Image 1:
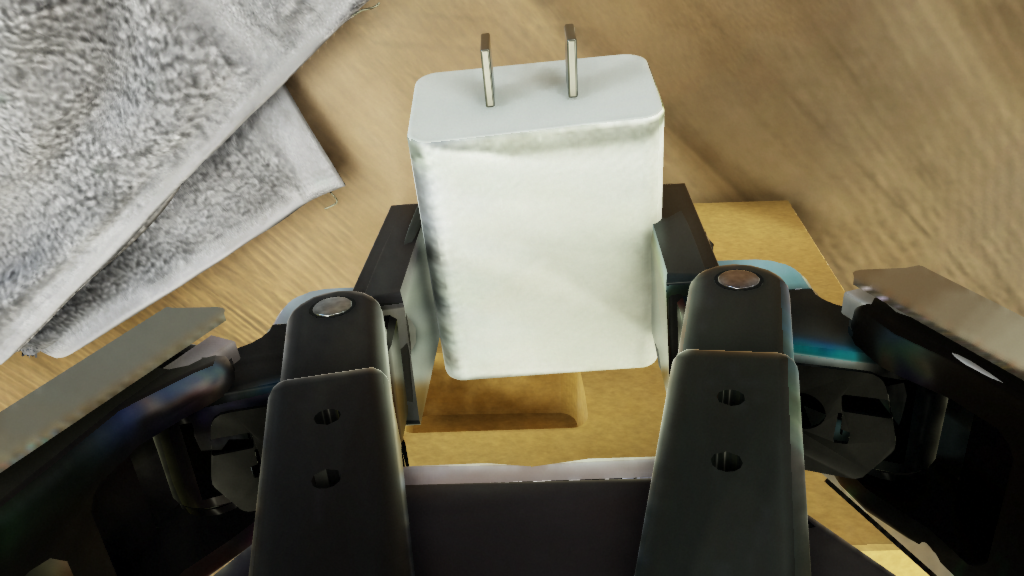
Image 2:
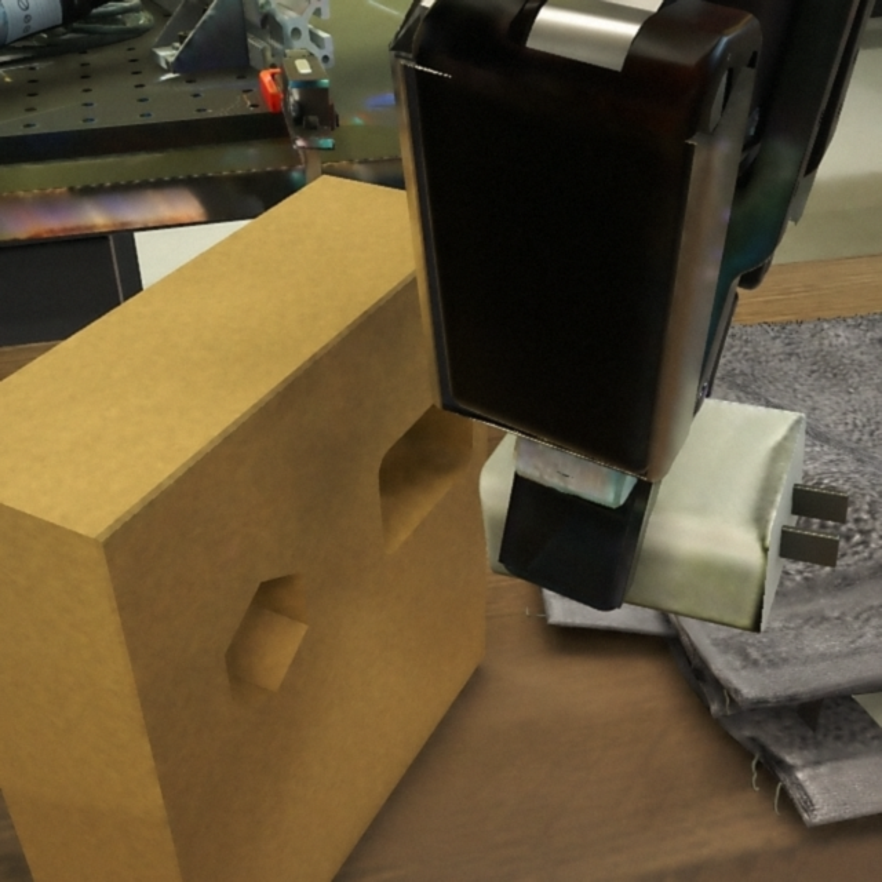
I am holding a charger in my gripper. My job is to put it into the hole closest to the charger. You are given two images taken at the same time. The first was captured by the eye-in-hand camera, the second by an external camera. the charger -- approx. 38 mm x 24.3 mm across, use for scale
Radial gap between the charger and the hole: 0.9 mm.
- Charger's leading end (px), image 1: (548, 333)
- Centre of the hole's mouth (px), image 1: (492, 388)
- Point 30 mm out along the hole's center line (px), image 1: (486, 272)
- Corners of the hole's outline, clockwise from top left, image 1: (406, 353), (579, 348), (589, 427), (395, 433)
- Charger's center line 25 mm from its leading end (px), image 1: (539, 222)
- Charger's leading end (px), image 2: (516, 471)
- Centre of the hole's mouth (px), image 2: (429, 461)
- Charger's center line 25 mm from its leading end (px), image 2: (649, 495)
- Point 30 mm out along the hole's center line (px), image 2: (564, 502)
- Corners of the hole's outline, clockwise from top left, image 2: (472, 362), (472, 462), (383, 566), (377, 461)
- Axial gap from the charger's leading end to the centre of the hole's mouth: 25 mm
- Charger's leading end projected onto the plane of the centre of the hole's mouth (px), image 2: (399, 436)
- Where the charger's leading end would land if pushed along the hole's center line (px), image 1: (549, 430)
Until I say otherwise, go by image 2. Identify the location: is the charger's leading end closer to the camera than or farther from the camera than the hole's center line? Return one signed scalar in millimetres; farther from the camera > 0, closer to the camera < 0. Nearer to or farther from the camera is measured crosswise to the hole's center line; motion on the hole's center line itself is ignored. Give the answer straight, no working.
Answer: -17
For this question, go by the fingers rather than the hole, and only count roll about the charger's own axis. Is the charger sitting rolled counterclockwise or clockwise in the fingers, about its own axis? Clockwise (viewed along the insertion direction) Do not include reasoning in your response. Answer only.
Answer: Counterclockwise
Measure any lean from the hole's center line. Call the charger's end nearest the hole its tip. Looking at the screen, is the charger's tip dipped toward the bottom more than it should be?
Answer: Yes
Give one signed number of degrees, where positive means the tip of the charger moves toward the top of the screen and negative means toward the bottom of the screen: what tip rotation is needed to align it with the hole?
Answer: 6
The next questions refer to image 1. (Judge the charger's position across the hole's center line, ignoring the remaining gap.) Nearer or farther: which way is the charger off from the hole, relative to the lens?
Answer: Nearer
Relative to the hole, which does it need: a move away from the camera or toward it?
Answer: away
